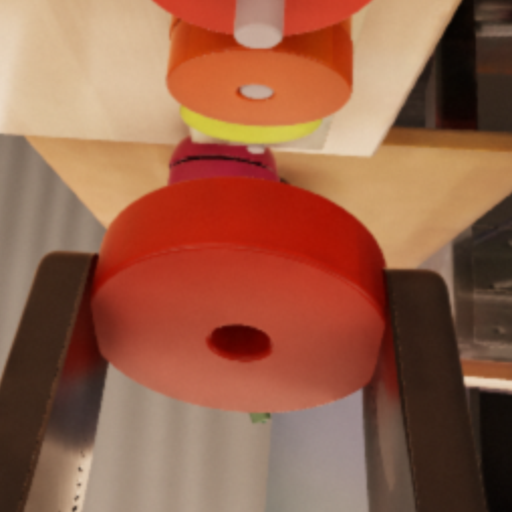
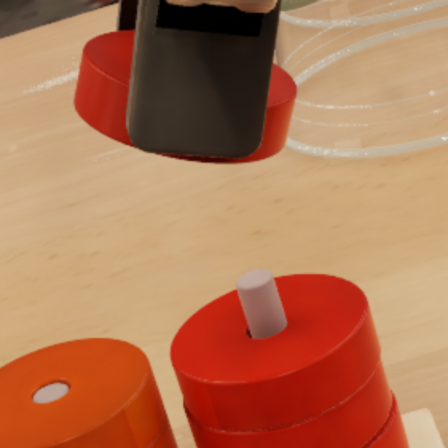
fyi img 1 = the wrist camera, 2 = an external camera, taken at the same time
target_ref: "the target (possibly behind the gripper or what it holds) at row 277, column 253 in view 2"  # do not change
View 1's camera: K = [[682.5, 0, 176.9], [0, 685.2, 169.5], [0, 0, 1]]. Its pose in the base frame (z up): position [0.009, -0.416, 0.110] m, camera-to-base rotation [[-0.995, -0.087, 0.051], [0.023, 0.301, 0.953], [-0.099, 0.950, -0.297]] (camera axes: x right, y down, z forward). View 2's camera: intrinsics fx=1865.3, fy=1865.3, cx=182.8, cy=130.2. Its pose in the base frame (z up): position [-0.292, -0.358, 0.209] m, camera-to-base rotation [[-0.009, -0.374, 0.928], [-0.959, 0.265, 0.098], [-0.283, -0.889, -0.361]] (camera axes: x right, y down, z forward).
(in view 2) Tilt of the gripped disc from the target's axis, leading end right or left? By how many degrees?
left, 27.2 degrees
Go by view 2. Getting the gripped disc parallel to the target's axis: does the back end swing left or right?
left
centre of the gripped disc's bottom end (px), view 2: (179, 122)
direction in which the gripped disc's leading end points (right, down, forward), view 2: [-0.19, 0.92, 0.34]
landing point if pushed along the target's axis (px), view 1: (255, 52)
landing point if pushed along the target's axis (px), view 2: (231, 283)
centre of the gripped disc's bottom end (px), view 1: (239, 273)
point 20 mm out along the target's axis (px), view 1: (248, 176)
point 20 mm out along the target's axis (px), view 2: (221, 178)
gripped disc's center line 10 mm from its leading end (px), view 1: (234, 340)
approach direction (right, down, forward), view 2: [0.28, 0.89, 0.36]
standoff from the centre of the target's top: 32 mm
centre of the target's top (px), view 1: (258, 38)
